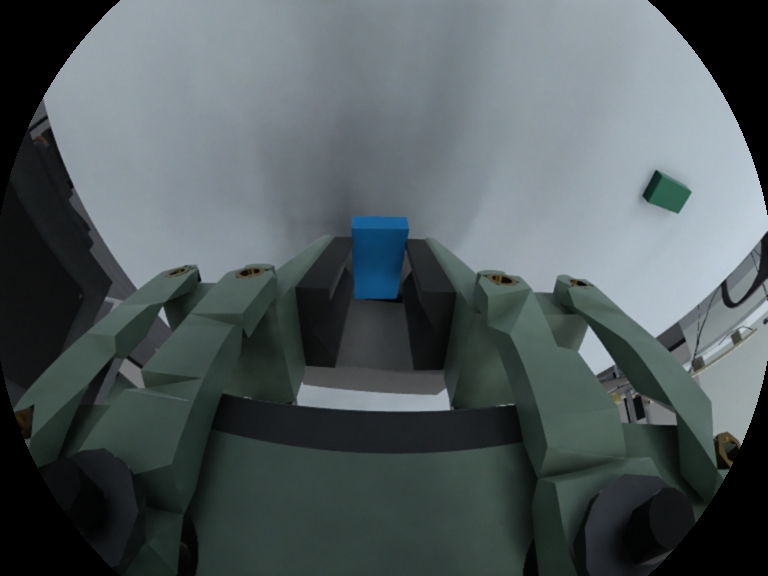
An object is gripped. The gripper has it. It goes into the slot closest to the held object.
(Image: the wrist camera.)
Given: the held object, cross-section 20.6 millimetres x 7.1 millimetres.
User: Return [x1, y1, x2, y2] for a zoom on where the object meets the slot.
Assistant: [280, 190, 420, 330]
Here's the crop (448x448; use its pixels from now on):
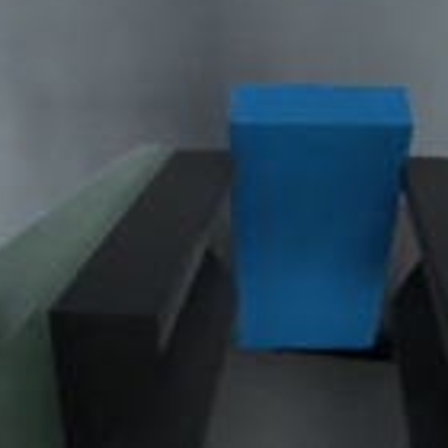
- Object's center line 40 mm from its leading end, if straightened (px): [350, 131]
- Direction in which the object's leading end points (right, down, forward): [-0.07, 0.60, 0.80]
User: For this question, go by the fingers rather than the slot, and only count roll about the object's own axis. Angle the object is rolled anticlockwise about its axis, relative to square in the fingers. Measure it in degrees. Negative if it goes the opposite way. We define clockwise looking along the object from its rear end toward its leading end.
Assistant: 4
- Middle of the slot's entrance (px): [337, 334]
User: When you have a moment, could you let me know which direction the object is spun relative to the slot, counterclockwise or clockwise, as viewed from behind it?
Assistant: Counterclockwise
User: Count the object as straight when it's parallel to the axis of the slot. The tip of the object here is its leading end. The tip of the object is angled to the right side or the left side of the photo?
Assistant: It is angled to the right side.
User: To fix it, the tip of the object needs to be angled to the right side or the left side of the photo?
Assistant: It needs to be angled to the left side.
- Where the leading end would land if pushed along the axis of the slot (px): [301, 343]
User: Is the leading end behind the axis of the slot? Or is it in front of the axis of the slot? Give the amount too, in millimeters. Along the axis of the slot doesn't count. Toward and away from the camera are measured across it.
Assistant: In front, 3.4 mm
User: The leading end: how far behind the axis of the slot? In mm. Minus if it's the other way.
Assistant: -3.4
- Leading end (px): [304, 330]
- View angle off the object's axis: 36°
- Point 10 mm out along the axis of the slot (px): [348, 295]
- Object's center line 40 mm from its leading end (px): [319, 128]
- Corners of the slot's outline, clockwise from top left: [269, 304], [405, 320], [406, 365], [265, 349]
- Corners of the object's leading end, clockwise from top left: [237, 311], [370, 311], [373, 349], [236, 349]
